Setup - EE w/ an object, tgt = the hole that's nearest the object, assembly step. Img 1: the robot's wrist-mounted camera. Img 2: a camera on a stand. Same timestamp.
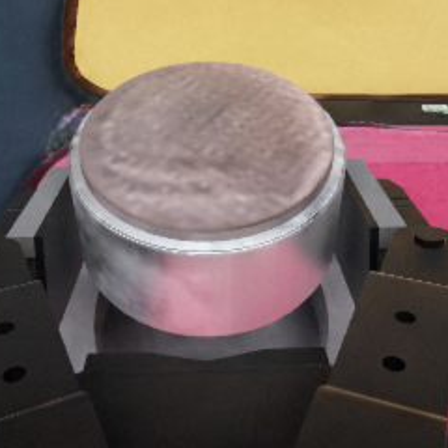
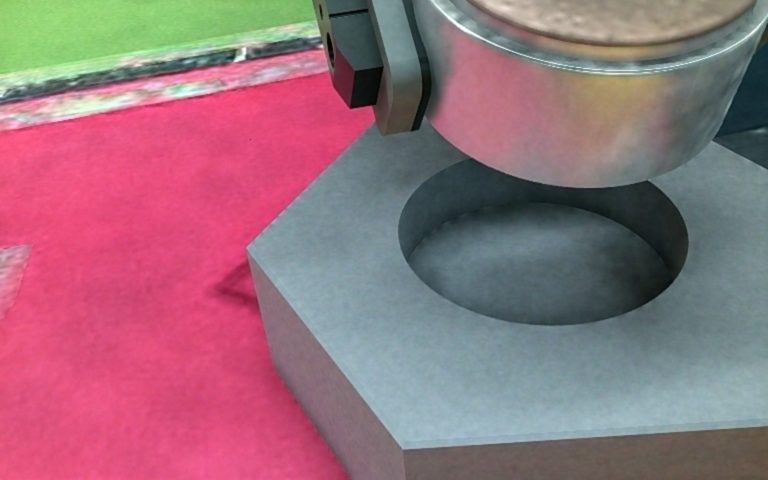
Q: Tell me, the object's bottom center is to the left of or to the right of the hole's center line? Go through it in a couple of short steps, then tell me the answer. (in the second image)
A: Bottom at [564, 75], hole at [539, 225]
Gap along the axis ≈ 39.1 mm
Pushed straight in, it lands at [551, 237]
Its miss has a component of 13.2 px to the right
Scale that way ≈ 4.62 px/mm
Offset = 13.2 / 4.62 = 2.9 mm
=> Right
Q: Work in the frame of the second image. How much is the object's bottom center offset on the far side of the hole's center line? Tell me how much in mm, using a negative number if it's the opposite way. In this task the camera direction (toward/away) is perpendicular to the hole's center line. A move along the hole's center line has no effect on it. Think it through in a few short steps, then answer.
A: The second image: bottom at [564, 75], hole at [539, 225]
The first image: bottom at [208, 223], hole at [211, 311]
Let g be the gap along the axis, d the offset away from the second image's camera, and s the offset to the right in the second image
s ≈ 2.9 mm
In the second image it looks 28.4 mm out along the axis: 0.79 g + 0.61 d - 0.01 s = 28.4
In the first image it looks 18.9 mm out along the axis: 0.36 g - 0.85 d + 0.39 s = 18.9
Solving: g = 39.3 mm, d = -4.3 mm
=> -4.3
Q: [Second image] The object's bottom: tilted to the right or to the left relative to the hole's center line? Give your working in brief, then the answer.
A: Bottom at [564, 75]
10 mm back along its center line: [574, 30]
If it were straight, that would be at [568, 24]
The difference has a component of 6.2 px to the right
At about 5.74 px/mm, that's 6.2 / 5.74 = 1.1 mm
Its top leans asin(1.1 / 10) = 6° that way, so its bottom points to the left
=> Left
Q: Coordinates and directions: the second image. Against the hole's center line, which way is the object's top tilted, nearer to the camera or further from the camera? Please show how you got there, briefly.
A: If it were straight, the object would be seen about 63° from end-on
It's seen about 51° from end-on
Its top leans 63 - 51 = 12° nearer to the camera, so its bottom points further from the camera
=> Nearer
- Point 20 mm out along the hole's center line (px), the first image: [211, 279]
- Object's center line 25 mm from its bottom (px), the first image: [206, 141]
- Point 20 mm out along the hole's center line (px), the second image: [544, 148]
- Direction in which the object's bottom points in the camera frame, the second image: [0.00, 0.62, 0.78]
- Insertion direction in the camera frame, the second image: [0.07, 0.78, 0.62]
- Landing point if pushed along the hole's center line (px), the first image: [208, 293]
